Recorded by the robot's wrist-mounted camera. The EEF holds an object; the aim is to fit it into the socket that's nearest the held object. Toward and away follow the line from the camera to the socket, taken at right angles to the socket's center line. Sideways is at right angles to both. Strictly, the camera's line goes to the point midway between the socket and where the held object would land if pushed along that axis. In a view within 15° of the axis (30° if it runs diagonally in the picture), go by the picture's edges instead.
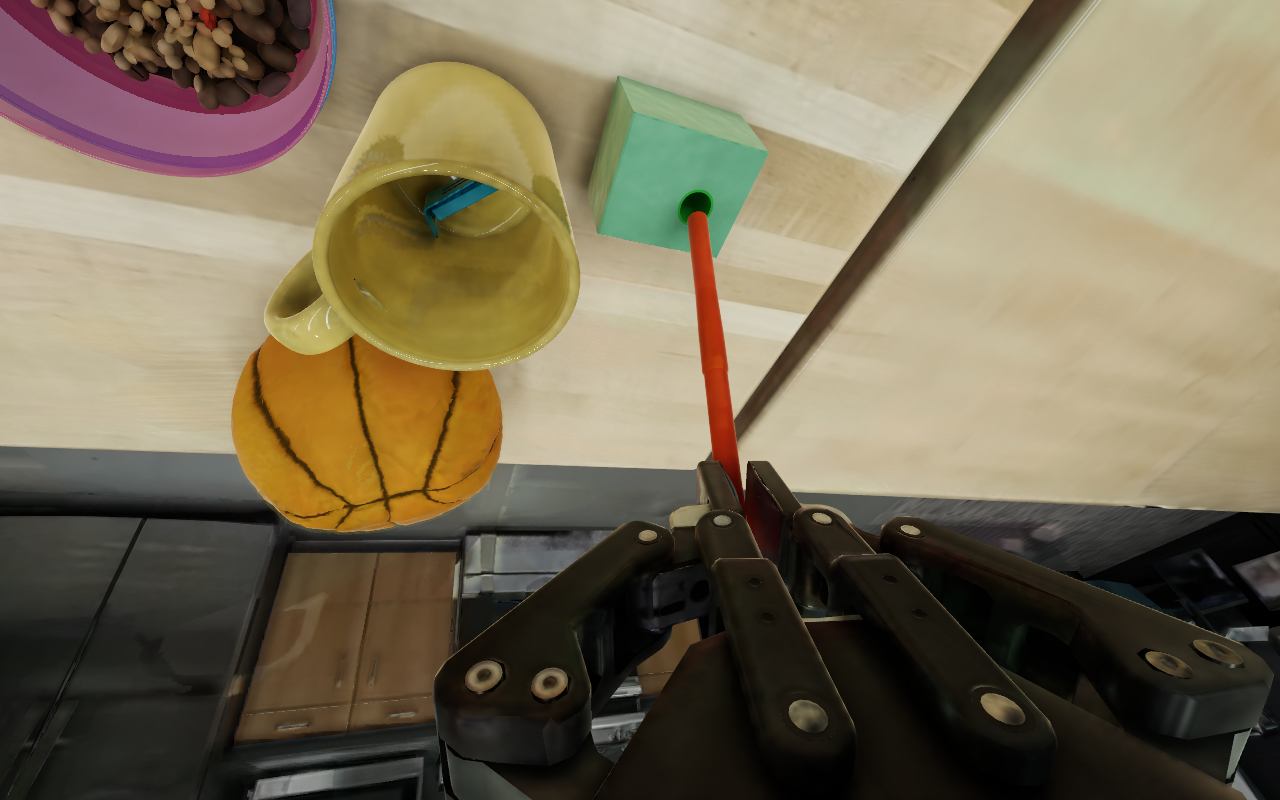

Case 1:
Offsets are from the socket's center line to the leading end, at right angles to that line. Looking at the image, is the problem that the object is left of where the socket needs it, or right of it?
It's left of it.
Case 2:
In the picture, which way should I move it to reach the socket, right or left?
right
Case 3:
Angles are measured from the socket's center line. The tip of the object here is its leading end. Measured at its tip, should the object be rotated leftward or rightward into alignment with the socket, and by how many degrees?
Leftward, 12°
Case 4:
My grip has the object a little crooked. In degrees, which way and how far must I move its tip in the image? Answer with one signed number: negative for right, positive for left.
12°
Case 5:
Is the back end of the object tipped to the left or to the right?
left
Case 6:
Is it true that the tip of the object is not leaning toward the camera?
No
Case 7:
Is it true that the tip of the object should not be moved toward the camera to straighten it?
Yes
